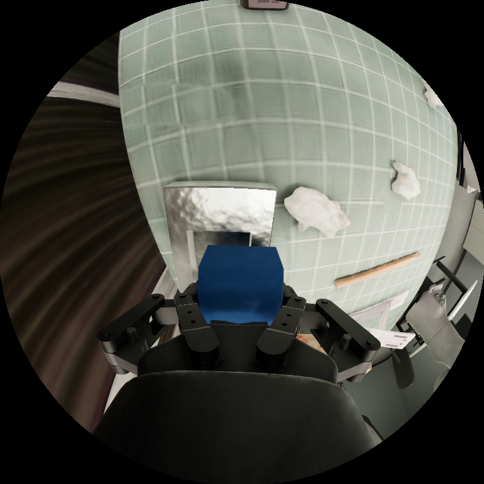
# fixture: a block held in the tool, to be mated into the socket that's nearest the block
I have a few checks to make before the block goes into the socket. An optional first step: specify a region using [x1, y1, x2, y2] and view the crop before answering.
[140, 200, 330, 390]
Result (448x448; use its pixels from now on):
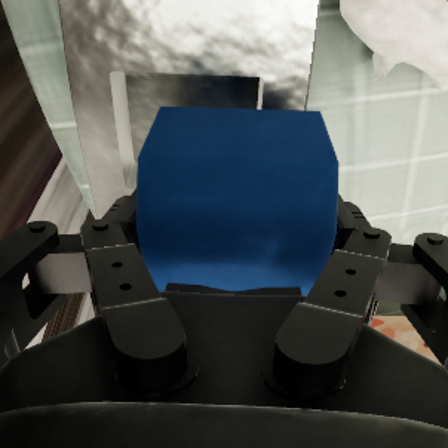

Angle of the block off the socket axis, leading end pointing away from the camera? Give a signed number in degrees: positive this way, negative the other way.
4

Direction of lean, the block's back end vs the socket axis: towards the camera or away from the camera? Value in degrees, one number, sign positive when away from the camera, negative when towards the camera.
-4

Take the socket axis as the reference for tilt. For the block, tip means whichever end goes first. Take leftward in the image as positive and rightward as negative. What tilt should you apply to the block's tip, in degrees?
2°

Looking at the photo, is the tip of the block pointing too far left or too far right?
It's pointing too far right.

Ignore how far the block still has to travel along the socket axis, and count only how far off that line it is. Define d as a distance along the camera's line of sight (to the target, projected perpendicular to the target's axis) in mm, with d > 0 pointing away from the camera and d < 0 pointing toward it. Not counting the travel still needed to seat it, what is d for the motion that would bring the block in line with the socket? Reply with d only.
-2.6

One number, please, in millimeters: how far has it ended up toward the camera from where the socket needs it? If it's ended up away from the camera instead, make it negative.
-2.6 mm

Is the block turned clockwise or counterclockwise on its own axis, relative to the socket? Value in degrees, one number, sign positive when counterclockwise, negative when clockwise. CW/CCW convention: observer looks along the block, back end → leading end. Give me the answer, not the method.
1

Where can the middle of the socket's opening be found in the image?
(186, 139)

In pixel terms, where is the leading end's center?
(238, 175)

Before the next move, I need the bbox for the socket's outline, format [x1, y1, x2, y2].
[109, 71, 264, 195]

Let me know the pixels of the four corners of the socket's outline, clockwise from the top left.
(109, 71), (264, 77), (253, 195), (125, 188)

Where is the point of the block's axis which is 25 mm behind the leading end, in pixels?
(237, 214)

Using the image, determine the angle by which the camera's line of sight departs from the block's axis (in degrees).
36

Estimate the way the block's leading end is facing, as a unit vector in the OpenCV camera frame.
[0.02, -0.42, 0.91]

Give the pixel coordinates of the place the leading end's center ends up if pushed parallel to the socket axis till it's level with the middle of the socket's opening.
(238, 148)
